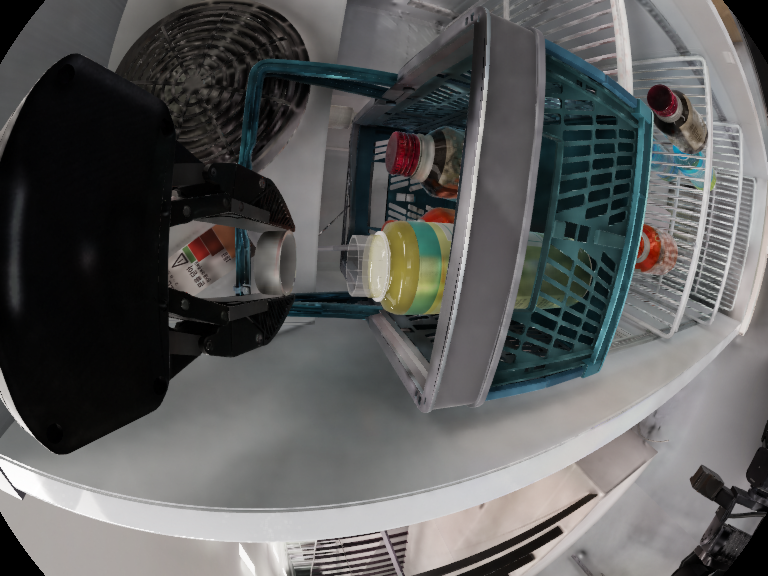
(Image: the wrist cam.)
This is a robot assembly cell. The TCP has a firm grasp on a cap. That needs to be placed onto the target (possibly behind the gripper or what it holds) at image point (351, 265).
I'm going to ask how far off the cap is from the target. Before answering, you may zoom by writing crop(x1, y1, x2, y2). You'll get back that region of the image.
crop(210, 190, 380, 360)
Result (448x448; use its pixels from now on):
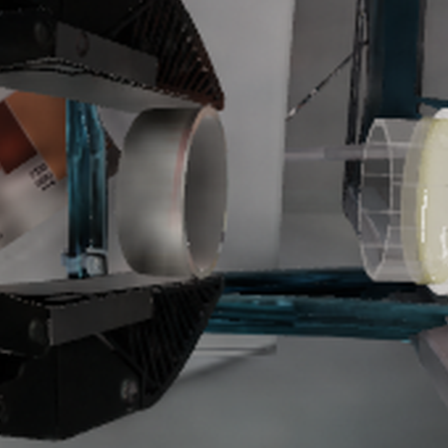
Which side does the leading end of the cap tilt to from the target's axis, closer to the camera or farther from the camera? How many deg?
closer, 16 degrees
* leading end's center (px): [207, 193]
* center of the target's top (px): [373, 199]
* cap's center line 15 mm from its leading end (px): [146, 191]
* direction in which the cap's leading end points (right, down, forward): [1.00, 0.04, 0.04]
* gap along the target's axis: 34.4 mm
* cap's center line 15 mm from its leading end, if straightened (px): [143, 191]
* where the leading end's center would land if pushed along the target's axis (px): [354, 196]
